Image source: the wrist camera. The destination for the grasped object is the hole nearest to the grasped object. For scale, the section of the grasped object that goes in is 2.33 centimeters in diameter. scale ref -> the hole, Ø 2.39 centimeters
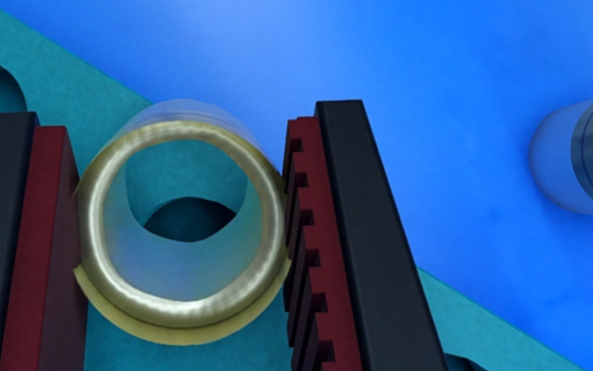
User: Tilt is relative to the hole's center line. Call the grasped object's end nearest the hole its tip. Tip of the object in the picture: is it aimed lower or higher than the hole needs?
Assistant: higher

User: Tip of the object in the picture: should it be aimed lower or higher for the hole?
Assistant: lower

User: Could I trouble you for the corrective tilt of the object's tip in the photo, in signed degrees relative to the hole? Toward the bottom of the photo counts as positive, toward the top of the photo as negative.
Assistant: +11°

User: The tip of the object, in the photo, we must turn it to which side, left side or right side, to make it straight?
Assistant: right

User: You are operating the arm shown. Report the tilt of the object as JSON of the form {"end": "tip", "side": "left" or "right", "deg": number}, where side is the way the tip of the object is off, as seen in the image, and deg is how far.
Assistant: {"end": "tip", "side": "left", "deg": 3}

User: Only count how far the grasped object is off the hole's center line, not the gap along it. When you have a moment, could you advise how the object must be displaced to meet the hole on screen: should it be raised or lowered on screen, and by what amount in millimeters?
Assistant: Lowered, 14.4 mm

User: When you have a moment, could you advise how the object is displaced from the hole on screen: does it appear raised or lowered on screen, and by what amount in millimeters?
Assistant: Raised, 14.4 mm
